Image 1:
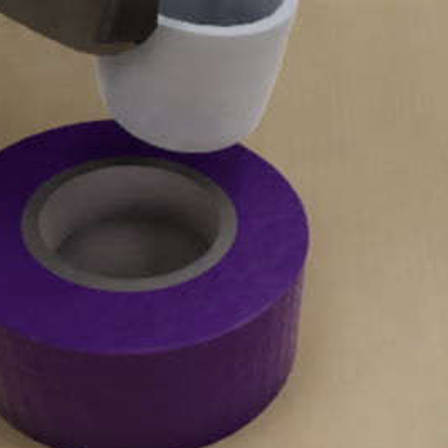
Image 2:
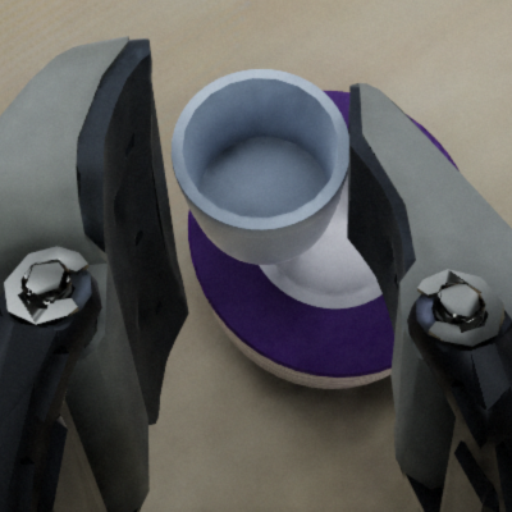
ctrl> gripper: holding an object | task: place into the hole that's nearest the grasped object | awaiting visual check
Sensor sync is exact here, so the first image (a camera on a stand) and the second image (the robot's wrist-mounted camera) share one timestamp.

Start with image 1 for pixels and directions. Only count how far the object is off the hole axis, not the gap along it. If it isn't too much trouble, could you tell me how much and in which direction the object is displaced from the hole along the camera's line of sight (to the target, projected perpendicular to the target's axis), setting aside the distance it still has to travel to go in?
9.6 mm away from the camera
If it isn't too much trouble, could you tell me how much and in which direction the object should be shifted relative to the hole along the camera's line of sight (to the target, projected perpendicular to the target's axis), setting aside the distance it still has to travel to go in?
9.6 mm toward the camera
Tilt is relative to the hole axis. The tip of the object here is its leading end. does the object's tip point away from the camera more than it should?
yes
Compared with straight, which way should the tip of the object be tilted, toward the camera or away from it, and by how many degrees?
Toward the camera, 5°
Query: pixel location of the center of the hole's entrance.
(132, 218)
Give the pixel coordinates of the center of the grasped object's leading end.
(182, 104)
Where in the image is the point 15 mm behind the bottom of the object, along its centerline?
(191, 21)
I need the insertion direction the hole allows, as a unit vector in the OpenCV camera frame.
[-0.15, 0.68, 0.72]
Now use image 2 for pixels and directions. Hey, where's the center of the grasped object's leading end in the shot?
(264, 201)
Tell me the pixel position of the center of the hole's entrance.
(330, 220)
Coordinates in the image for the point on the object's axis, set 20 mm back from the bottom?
(260, 151)
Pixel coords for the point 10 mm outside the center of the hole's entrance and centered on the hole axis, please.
(332, 206)
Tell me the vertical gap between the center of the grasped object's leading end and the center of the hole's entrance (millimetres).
15.5 mm
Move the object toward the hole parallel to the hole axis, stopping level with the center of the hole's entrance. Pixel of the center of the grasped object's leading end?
(265, 223)
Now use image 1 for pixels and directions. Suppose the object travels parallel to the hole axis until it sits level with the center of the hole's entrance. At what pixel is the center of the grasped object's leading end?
(183, 182)
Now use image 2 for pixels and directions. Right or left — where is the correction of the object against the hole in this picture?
Right
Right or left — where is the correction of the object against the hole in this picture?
Right
